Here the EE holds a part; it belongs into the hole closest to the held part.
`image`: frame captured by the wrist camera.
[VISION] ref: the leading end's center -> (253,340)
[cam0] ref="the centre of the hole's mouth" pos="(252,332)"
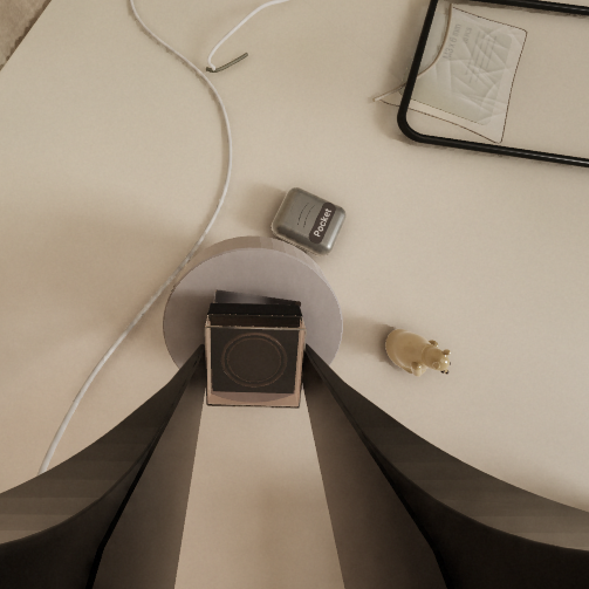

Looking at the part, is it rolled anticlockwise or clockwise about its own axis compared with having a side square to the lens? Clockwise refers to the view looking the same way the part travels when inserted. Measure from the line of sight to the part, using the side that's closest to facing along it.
clockwise
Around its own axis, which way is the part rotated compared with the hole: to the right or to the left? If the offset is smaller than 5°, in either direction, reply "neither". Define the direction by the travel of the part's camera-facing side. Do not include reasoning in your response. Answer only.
left
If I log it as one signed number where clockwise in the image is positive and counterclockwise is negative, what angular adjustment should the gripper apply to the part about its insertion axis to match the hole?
8°
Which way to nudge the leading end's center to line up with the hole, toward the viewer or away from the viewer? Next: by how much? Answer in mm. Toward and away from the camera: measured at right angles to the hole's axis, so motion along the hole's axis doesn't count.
away, 2.2 mm
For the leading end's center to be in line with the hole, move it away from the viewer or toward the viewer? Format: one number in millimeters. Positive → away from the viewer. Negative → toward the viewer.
2.2
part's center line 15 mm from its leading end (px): (254,364)
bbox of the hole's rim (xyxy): [205, 289, 302, 371]
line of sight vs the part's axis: 39°
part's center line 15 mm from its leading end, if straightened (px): (254,364)
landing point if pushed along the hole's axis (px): (253,328)
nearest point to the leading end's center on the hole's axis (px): (252,344)
